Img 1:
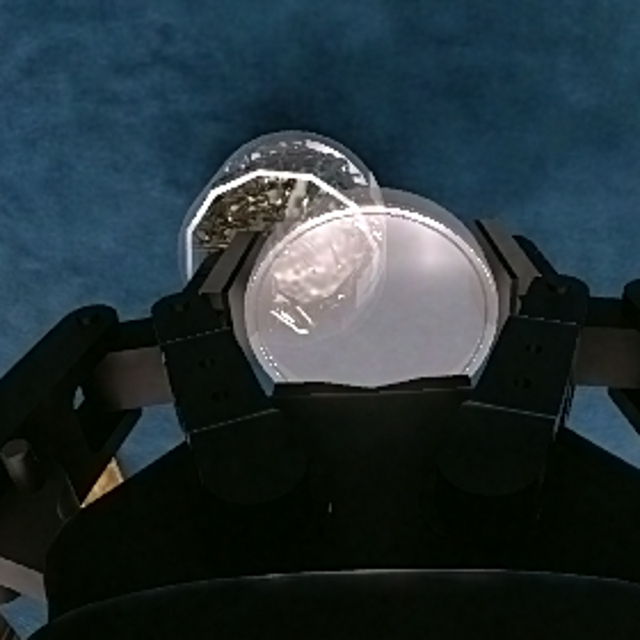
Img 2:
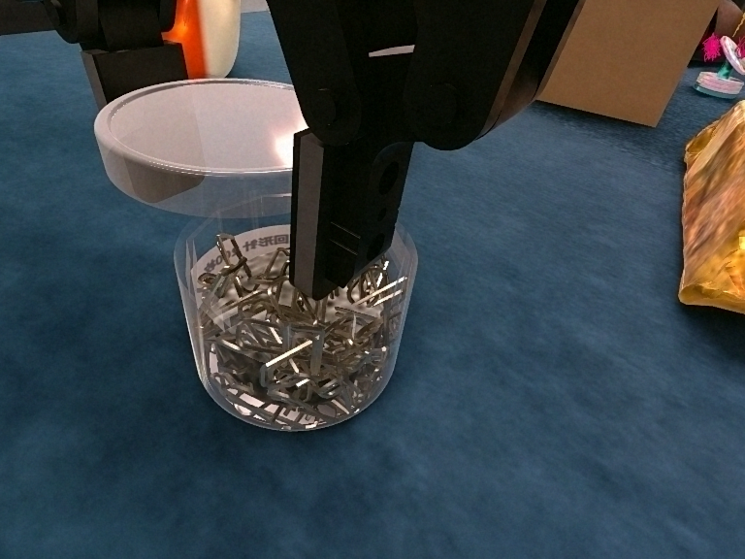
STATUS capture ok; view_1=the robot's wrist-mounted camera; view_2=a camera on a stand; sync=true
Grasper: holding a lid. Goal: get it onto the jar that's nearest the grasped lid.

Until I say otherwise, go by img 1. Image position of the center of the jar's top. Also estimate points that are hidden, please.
(280, 264)
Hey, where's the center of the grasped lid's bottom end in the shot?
(371, 303)
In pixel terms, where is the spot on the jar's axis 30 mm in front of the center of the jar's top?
(260, 326)
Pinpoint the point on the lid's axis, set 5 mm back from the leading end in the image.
(371, 313)
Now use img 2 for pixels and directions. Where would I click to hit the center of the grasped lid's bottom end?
(241, 153)
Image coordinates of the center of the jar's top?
(301, 247)
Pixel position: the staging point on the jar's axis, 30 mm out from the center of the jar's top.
(302, 117)
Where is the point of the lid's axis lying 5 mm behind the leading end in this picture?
(239, 133)
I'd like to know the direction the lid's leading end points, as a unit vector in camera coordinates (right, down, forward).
[-0.10, 0.77, 0.63]
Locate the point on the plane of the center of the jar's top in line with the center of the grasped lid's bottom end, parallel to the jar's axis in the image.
(245, 203)
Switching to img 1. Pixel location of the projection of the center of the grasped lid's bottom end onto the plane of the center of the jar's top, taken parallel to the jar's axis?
(371, 277)
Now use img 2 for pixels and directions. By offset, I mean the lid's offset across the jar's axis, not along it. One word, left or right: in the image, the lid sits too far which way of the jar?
left
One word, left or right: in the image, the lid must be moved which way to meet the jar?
right
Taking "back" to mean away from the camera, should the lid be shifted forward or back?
forward
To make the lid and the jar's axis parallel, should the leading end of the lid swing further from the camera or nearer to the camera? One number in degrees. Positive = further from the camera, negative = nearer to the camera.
0
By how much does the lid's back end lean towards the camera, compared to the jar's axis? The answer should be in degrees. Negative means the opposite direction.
0
